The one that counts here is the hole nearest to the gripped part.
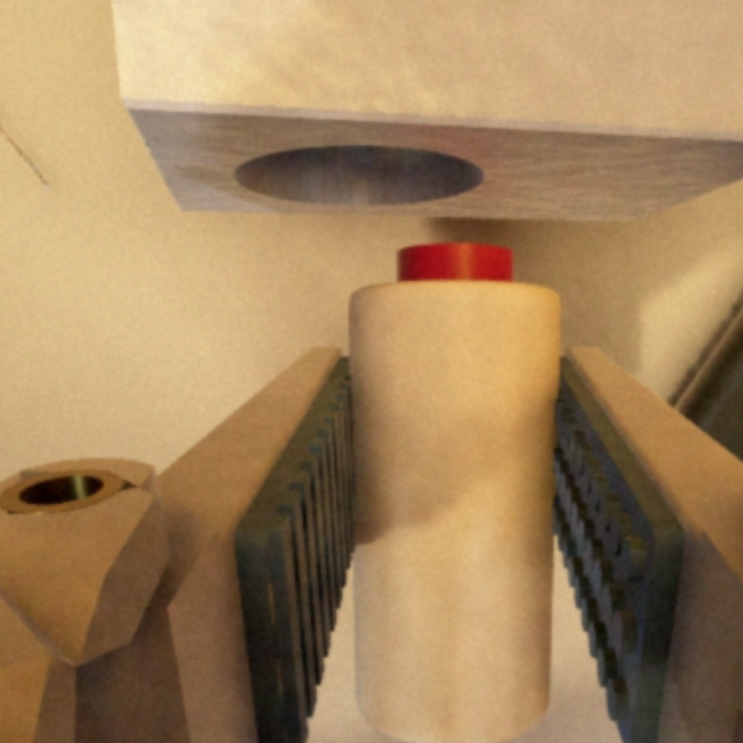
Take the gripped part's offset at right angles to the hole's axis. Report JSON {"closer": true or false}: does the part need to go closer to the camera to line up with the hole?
{"closer": true}

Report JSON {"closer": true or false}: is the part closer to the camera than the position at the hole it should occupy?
{"closer": false}

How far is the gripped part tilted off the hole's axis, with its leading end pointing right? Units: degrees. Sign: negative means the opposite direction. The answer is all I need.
1

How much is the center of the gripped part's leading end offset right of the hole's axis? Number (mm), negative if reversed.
10

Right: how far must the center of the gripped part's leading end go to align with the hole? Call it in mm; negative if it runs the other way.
-10

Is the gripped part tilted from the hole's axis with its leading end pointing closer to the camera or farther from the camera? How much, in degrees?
Farther, 1°

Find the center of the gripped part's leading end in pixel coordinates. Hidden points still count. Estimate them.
(454, 253)

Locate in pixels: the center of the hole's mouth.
(361, 180)

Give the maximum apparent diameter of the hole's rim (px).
251 px

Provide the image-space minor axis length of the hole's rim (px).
60 px

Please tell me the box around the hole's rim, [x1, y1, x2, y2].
[233, 145, 484, 205]

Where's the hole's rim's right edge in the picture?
(484, 179)

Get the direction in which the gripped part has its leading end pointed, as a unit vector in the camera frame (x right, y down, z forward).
[0.00, -0.99, -0.17]

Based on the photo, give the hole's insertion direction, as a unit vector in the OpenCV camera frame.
[-0.02, -0.98, -0.19]

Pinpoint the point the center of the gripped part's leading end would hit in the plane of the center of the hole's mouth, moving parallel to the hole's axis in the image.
(453, 192)
